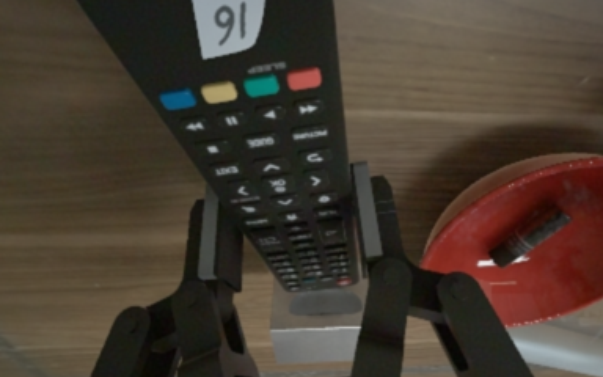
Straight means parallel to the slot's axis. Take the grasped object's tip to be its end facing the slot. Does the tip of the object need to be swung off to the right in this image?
No.

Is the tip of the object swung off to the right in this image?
Yes.

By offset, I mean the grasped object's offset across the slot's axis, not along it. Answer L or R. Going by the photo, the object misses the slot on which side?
L

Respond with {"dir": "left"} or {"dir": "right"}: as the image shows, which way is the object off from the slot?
{"dir": "left"}

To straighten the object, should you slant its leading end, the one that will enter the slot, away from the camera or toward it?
toward

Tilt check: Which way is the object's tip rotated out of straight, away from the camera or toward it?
The tip is rotated 16° away from the camera.
